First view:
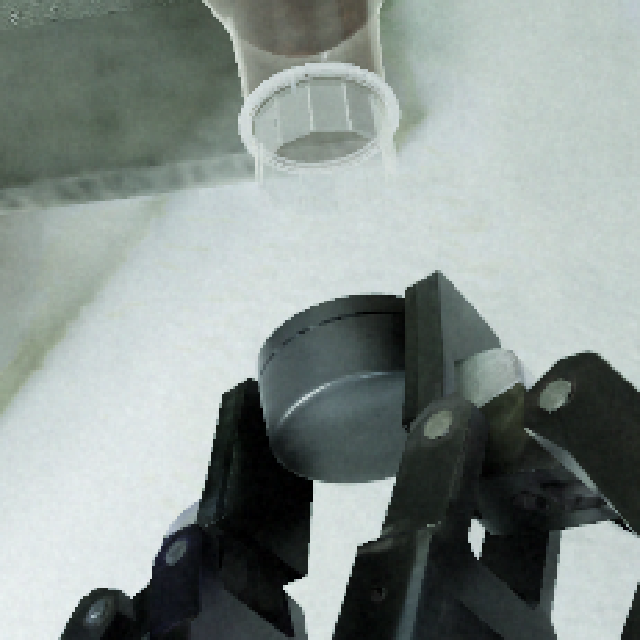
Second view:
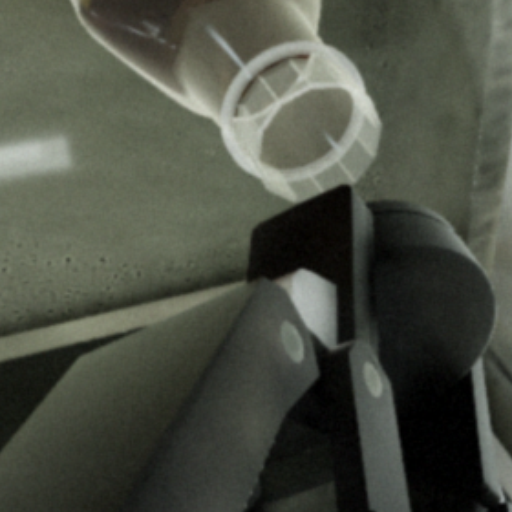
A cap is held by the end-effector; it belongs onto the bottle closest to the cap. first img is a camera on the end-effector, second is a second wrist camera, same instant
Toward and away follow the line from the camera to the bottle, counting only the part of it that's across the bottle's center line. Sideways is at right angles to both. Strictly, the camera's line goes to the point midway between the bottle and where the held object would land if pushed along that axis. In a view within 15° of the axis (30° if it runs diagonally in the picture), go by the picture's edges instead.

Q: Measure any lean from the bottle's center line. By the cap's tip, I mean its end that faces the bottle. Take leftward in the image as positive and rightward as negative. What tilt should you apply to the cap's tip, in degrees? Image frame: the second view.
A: 4°
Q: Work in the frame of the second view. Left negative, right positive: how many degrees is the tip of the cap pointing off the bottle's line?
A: 4°
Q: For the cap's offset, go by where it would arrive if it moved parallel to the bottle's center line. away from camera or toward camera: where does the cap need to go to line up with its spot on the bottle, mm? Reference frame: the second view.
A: away from camera, 5.7 mm
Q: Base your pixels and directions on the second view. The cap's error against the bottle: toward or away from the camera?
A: Toward
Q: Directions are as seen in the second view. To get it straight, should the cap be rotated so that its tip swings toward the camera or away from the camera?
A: Toward the camera
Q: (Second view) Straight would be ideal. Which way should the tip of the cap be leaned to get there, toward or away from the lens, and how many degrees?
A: Toward the lens, 6°
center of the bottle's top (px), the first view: [327, 174]
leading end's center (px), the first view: [354, 356]
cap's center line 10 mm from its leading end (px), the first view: [363, 399]
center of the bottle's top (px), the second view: [319, 144]
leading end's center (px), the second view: [369, 284]
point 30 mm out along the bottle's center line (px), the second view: [369, 208]
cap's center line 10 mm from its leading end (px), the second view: [386, 314]
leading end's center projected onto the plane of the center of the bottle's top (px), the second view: [276, 152]
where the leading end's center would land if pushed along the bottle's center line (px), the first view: [323, 143]
